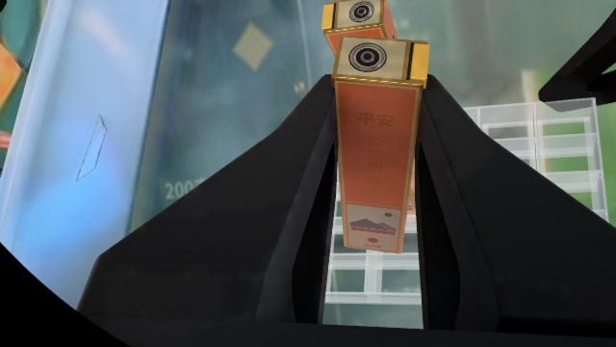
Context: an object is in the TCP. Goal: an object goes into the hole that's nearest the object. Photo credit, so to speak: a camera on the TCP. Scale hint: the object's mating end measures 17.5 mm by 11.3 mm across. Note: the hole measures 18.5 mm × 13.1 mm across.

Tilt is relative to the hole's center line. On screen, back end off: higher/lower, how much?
Higher, 4.2°

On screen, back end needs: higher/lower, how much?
Lower, 4.2°

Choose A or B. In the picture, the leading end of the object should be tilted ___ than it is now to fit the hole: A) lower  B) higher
B

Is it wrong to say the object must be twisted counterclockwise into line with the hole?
No

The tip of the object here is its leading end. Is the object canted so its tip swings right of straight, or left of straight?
Left

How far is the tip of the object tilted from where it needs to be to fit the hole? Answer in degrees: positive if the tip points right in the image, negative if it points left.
-13.5°

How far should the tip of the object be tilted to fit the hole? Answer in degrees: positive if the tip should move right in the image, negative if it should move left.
+13.5°

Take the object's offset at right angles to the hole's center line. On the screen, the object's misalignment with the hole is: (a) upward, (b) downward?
(a) upward

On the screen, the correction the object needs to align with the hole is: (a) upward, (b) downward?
(b) downward

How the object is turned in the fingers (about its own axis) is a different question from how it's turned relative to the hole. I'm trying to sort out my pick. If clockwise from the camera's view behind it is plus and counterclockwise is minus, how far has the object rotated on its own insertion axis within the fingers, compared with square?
5.8°

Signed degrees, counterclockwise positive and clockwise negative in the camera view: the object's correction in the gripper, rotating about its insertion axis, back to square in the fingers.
5.8°

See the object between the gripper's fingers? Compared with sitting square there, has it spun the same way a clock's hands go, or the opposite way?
It has spun the same way as a clock's hands, by 5.8°.
